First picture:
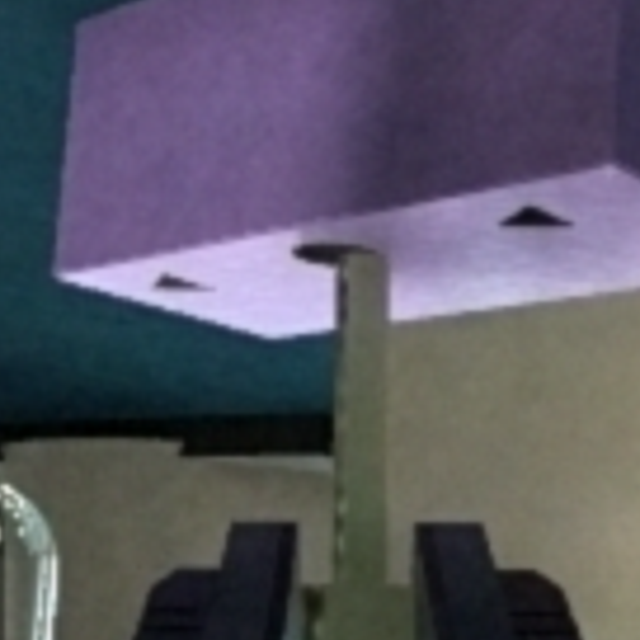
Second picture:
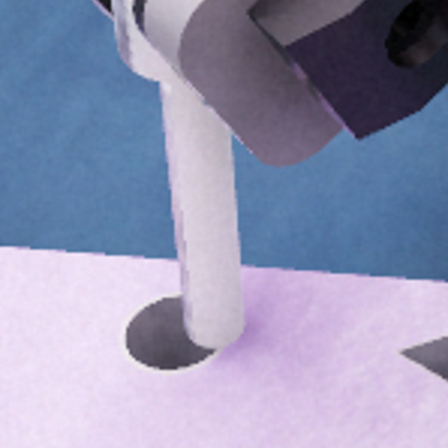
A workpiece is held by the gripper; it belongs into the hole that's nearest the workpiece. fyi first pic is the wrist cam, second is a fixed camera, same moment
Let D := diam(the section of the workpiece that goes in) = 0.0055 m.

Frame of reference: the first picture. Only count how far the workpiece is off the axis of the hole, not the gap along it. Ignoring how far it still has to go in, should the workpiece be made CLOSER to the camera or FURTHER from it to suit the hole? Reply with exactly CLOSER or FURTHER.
FURTHER

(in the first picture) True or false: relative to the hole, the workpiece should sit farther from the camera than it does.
True

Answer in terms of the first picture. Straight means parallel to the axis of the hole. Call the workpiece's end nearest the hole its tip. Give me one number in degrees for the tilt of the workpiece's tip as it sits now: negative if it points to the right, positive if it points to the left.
+3°

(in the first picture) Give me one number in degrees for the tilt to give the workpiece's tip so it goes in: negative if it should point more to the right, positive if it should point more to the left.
-3°

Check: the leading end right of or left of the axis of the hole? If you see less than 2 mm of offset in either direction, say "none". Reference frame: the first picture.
Right

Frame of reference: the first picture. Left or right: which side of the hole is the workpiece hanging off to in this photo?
right

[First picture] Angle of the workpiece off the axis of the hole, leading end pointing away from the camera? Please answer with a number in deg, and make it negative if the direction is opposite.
2

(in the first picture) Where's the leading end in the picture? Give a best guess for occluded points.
(363, 258)

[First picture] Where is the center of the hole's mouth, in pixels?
(336, 255)

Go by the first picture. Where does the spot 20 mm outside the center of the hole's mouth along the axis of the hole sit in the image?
(323, 442)

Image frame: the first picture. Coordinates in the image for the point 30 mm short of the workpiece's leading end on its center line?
(360, 545)

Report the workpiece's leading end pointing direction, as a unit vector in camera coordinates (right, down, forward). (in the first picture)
[0.01, -0.98, 0.19]

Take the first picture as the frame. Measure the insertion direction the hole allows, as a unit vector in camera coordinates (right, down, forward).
[0.07, -0.99, 0.16]

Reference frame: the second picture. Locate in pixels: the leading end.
(215, 327)

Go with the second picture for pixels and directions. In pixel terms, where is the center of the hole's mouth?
(175, 332)

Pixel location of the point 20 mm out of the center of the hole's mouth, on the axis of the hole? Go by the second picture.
(144, 170)

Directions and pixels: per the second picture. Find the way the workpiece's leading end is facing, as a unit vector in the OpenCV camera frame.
[0.04, 0.79, 0.61]

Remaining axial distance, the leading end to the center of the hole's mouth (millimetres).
0.9 mm

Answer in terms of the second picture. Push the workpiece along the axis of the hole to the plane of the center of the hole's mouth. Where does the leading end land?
(216, 334)

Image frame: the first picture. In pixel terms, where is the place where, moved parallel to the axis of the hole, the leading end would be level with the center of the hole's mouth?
(363, 250)

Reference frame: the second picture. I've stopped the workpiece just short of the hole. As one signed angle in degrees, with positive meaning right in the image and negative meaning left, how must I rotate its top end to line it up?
-3°
